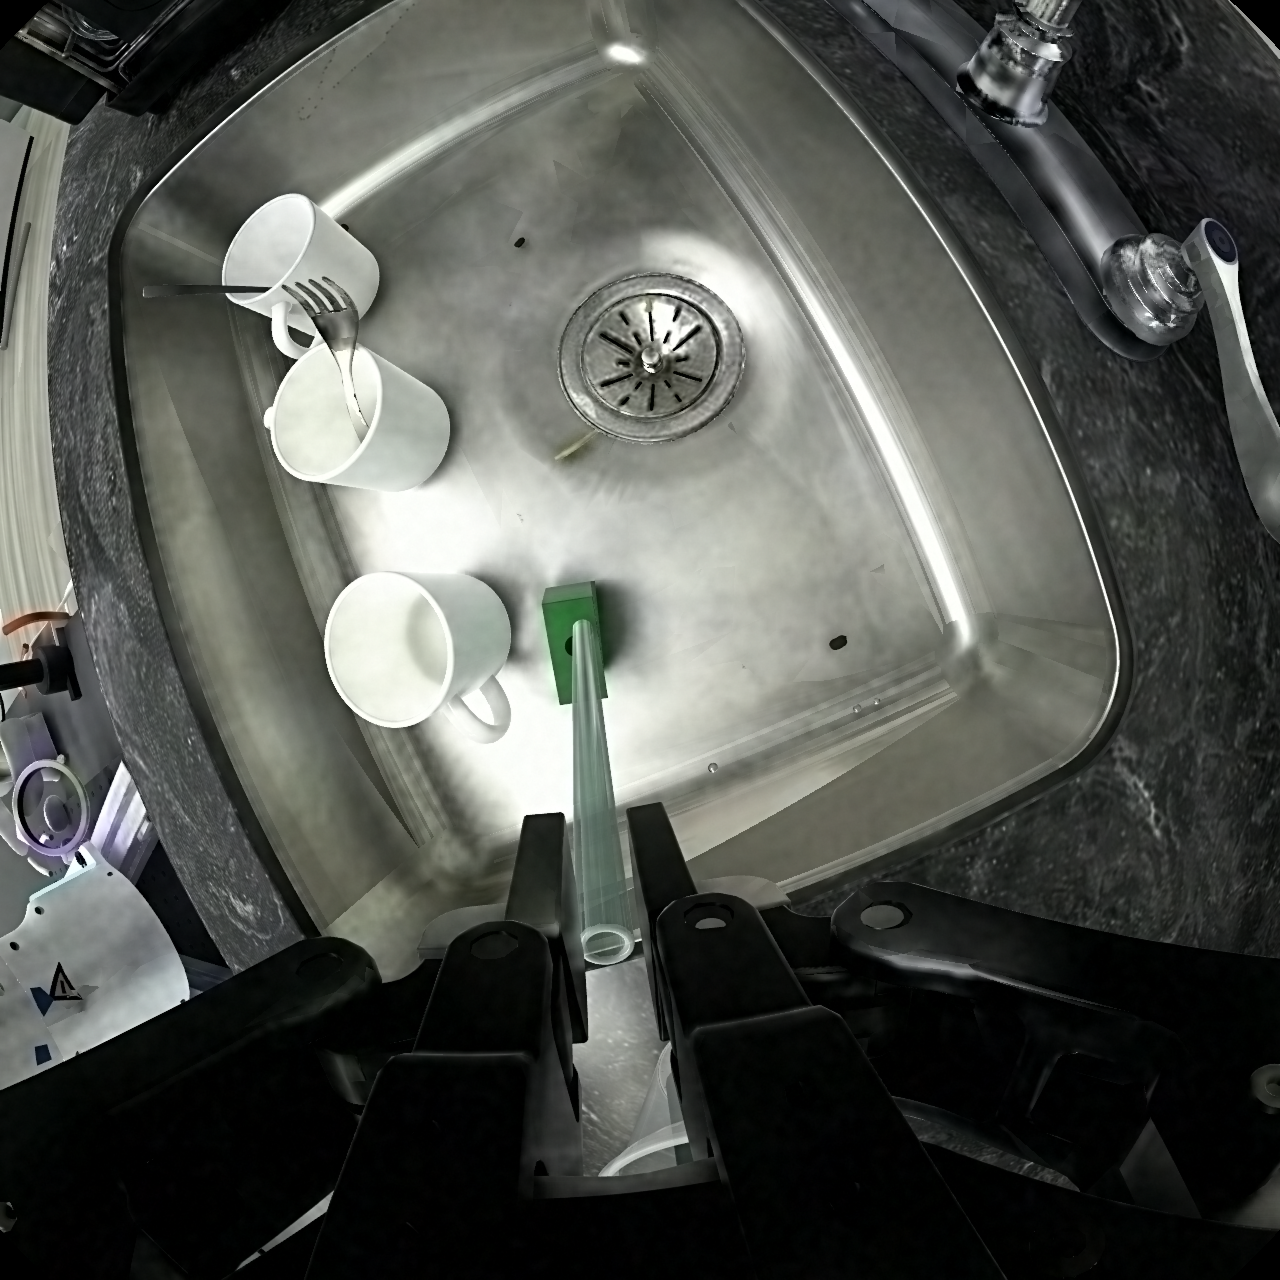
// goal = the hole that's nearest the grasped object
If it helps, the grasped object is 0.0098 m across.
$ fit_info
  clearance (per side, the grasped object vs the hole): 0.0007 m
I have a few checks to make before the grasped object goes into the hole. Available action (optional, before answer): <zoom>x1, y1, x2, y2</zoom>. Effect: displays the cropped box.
<zoom>530, 570, 640, 680</zoom>
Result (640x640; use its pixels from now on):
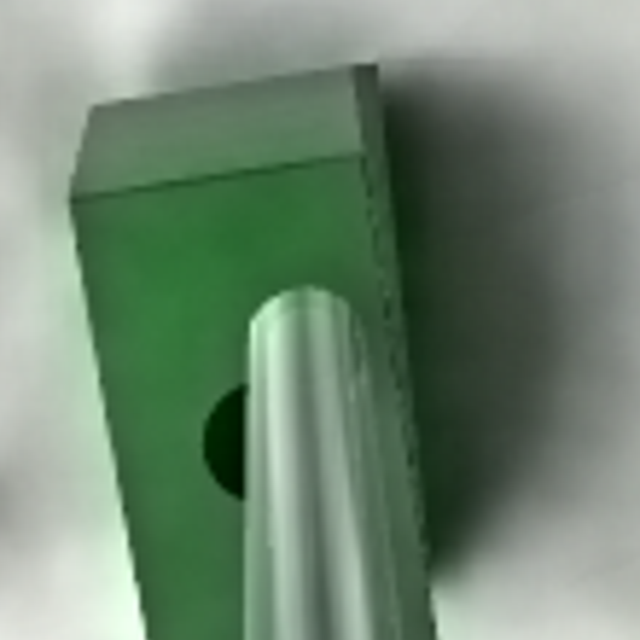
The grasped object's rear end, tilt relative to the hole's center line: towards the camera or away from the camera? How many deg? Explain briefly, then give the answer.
Leading end at (306, 345)
50 mm back along its center line: (317, 528)
If it were straight, that would be at (316, 525)
The difference has a component of 3.0 px away from the camera
At about 13.67 px/mm, that's 3.0 / 13.67 = 0.2 mm
Its rear end leans asin(0.2 / 50) = 0° that way
Final answer: 0°
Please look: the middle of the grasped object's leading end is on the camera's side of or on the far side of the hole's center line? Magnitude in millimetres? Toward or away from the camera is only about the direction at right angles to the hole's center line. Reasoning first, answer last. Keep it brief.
Leading end at (306, 345), hole at (267, 443)
Gap along the axis ≈ 8.9 mm
Pushed straight in, it lands at (305, 319)
Its miss has a component of 122.9 px towards the camera
Scale that way ≈ 11.18 px/mm
Offset = 122.9 / 11.18 = 11.0 mm
Final answer: 11.0 mm to the camera's side
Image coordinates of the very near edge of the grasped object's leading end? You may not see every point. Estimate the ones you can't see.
(305, 287)
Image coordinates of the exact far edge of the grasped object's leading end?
(308, 402)
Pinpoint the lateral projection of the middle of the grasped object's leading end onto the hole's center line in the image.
(267, 472)
